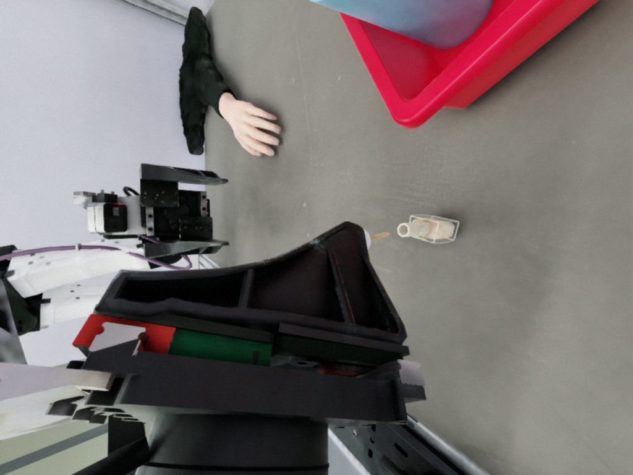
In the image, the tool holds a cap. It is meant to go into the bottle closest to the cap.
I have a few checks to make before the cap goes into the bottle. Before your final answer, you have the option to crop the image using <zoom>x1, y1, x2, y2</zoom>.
<zoom>320, 190, 420, 290</zoom>
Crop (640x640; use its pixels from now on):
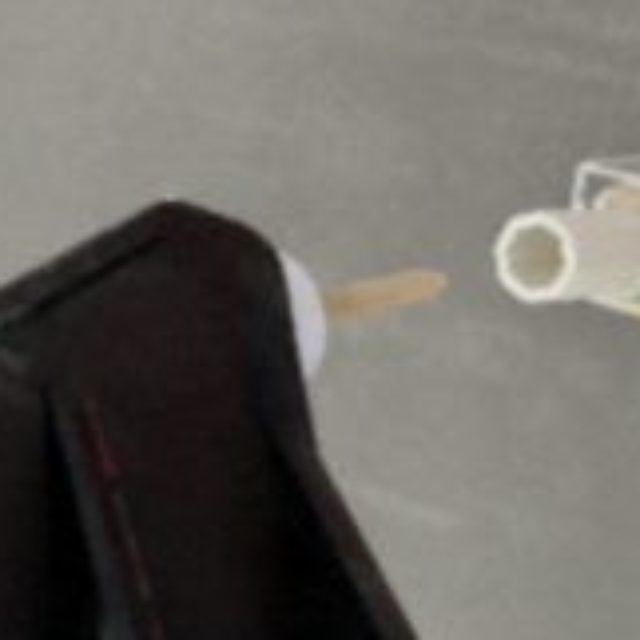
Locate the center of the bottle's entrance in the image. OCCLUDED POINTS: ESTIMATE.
[535, 257]
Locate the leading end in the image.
[437, 280]
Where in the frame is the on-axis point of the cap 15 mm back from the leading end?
[349, 301]
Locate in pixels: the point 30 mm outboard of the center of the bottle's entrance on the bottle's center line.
[375, 267]
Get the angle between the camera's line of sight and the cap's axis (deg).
39
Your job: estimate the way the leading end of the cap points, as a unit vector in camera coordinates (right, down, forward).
[0.80, -0.16, 0.58]
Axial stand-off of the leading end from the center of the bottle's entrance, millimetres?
18 mm
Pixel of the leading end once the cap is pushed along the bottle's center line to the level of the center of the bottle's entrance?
[531, 273]
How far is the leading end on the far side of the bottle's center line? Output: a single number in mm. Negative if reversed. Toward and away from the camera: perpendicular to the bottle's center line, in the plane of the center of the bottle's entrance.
1
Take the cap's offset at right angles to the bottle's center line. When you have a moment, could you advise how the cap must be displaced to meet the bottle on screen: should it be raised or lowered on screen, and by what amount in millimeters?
Raised, 2 mm
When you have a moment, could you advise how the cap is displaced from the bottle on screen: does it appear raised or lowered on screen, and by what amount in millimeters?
Lowered, 2 mm
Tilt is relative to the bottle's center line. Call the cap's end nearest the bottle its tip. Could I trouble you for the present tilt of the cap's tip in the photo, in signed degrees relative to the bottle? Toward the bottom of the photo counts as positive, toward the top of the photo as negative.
-6°
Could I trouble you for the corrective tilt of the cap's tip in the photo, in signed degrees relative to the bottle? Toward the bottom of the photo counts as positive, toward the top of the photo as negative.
+6°
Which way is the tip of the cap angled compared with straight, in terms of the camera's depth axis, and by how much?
Toward the camera, 3°
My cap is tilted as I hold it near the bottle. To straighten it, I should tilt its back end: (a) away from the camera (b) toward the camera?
b
